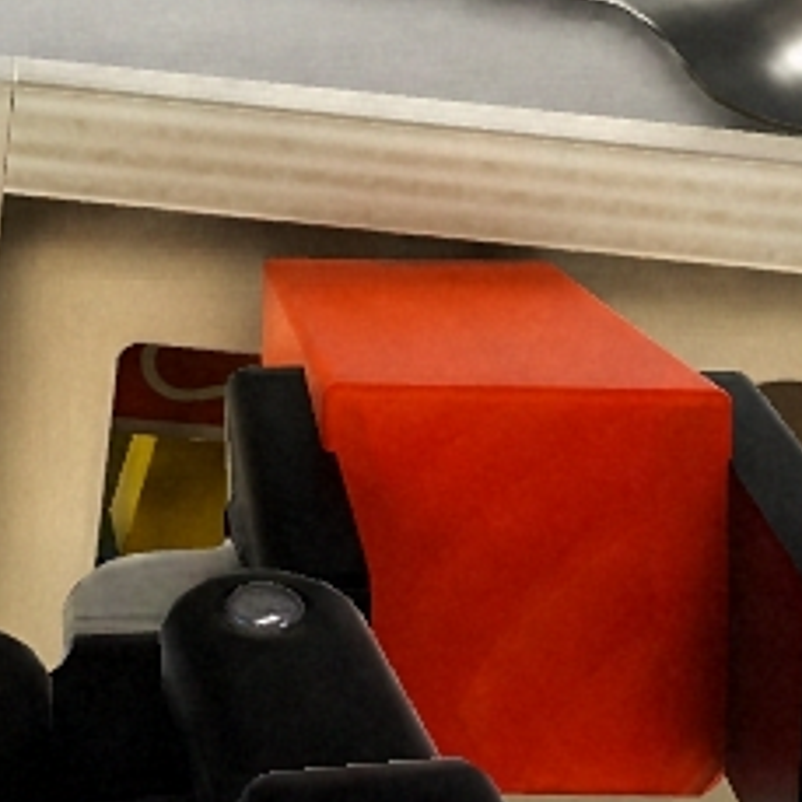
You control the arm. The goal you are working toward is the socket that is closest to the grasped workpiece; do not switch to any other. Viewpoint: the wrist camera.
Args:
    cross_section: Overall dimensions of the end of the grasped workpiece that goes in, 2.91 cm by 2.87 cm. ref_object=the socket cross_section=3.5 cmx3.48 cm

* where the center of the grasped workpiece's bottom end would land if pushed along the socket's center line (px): (404, 401)
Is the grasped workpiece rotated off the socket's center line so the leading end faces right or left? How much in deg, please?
right, 3°
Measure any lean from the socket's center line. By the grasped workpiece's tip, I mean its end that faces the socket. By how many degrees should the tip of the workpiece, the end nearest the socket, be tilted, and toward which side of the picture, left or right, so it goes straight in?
3° to the left
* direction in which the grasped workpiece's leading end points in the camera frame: [-0.01, -0.02, 1.00]
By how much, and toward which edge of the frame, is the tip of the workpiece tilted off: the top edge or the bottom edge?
2° toward the top edge
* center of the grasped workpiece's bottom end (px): (406, 404)
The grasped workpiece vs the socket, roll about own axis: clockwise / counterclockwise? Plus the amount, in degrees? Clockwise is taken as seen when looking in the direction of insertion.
counterclockwise, 6°
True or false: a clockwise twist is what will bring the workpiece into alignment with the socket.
True
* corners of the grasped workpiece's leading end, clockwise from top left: (261, 257), (553, 257), (551, 550), (260, 550)
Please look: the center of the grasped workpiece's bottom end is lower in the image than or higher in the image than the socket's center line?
higher
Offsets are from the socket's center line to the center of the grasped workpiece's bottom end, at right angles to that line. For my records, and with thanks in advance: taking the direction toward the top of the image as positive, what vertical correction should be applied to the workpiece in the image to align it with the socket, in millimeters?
-12.9 mm
